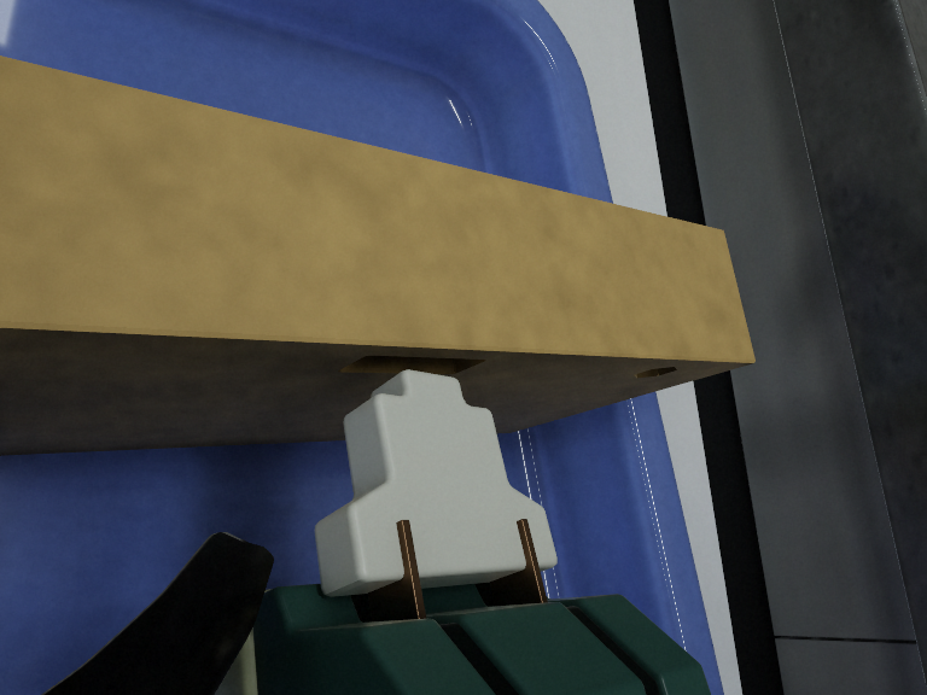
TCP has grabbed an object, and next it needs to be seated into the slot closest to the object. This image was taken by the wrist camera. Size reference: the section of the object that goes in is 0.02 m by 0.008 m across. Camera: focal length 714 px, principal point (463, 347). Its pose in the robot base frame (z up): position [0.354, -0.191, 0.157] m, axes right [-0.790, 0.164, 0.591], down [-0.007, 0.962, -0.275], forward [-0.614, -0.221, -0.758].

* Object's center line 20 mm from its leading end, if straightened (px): (433, 536)
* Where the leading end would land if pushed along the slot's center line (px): (410, 351)
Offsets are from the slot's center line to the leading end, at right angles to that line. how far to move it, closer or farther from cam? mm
farther, 9 mm
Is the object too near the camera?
Yes
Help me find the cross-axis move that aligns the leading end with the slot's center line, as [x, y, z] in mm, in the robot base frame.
[-5.1, 0.2, -6.9]
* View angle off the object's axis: 67 degrees
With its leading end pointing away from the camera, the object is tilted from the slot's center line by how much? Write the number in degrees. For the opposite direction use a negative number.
+12
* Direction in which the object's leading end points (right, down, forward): [-0.20, -0.88, 0.43]
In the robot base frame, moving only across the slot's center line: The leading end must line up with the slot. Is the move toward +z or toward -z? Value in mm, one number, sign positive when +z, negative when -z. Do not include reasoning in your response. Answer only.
-7
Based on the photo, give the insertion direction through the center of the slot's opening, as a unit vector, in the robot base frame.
[-0.03, -1.00, 0.00]
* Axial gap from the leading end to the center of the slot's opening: 5 mm
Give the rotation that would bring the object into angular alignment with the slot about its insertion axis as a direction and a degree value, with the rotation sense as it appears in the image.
anticlockwise 8 deg
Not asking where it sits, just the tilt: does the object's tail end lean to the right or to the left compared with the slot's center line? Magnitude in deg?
4 degrees right
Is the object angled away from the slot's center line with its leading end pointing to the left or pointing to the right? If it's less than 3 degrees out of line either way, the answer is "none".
Left
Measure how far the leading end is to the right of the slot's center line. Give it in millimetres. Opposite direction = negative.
0
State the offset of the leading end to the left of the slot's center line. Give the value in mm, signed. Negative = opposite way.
0
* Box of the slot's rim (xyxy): [335, 355, 488, 374]
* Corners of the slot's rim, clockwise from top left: (335, 372), (366, 355), (488, 359), (453, 374)
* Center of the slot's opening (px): (414, 365)
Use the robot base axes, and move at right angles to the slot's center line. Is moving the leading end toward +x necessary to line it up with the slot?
No
